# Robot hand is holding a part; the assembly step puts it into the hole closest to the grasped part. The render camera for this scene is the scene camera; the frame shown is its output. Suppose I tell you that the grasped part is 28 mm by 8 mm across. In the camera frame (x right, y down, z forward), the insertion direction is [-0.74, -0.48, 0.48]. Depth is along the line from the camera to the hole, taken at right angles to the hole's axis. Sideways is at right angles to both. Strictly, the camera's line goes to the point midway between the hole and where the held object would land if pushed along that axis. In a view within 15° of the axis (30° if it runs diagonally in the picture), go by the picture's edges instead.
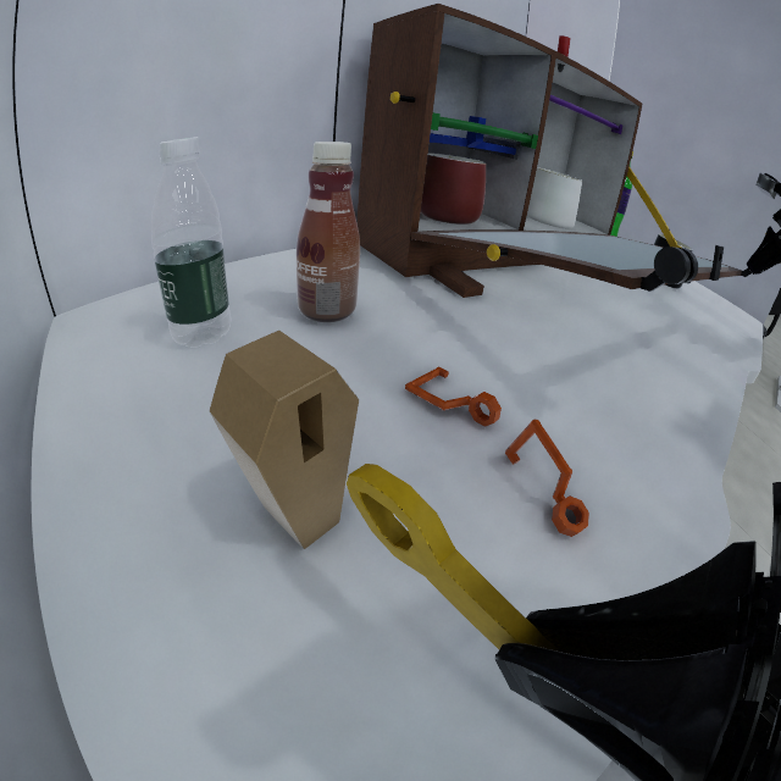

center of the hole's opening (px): (311, 429)
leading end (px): (355, 473)
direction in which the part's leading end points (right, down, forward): [-0.67, -0.65, 0.36]
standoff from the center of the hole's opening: 25.0 mm
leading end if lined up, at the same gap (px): (359, 468)
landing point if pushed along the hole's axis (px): (308, 433)

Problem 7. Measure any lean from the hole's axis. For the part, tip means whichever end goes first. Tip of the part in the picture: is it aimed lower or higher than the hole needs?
higher

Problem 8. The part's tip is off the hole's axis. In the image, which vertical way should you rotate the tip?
Down

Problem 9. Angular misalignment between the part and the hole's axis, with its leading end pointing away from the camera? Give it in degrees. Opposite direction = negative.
-9

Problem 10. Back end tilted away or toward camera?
away

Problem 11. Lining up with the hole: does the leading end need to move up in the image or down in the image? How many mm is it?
1.8 mm up

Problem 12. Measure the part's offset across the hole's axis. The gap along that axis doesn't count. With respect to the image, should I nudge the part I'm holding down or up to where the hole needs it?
up
